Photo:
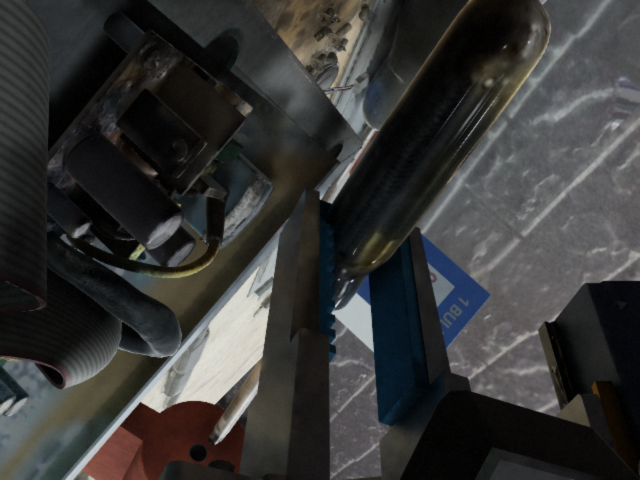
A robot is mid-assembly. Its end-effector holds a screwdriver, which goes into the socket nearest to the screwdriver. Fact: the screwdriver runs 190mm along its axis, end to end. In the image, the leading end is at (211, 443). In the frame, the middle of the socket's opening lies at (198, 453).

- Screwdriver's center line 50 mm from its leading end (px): (258, 377)
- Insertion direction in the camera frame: [-0.37, 0.57, 0.73]
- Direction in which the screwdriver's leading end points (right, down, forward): [-0.40, 0.61, 0.68]
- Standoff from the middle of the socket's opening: 3.0 mm
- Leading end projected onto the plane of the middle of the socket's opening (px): (209, 446)
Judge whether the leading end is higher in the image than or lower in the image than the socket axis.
Higher
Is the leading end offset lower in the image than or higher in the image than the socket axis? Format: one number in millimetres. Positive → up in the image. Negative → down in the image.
2.9
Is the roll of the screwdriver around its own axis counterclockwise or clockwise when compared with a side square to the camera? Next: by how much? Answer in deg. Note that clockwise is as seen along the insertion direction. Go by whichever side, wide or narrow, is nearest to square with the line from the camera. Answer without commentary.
Clockwise, 22°
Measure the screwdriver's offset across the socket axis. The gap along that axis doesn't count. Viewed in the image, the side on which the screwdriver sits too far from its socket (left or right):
Right
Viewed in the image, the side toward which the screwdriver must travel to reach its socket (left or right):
Left
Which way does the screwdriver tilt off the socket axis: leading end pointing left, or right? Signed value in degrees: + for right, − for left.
-2
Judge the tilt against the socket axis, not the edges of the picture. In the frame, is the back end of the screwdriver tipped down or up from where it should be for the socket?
up
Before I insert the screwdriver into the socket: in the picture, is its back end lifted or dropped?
Lifted
